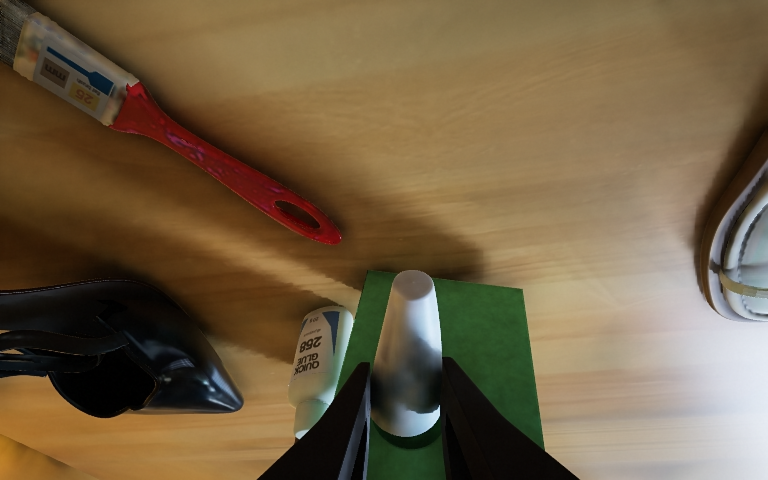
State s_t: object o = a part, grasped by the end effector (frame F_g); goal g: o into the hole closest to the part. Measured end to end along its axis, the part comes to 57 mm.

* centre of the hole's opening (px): [408, 410]
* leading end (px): [403, 401]
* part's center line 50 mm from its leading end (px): [411, 301]
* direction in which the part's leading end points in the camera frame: [0.00, 0.73, 0.68]
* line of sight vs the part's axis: 25 degrees
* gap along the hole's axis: 30 mm
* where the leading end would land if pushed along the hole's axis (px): [400, 437]
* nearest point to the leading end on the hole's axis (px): [413, 371]
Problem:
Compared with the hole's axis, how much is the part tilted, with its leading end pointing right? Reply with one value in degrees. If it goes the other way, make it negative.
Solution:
0
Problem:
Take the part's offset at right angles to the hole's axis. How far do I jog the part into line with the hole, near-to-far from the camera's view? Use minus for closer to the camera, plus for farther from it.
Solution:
+10 mm
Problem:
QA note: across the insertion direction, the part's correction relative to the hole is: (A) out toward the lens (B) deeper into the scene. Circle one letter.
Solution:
B
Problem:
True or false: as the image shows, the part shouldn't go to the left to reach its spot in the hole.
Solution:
True
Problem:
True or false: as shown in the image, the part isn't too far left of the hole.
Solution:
False
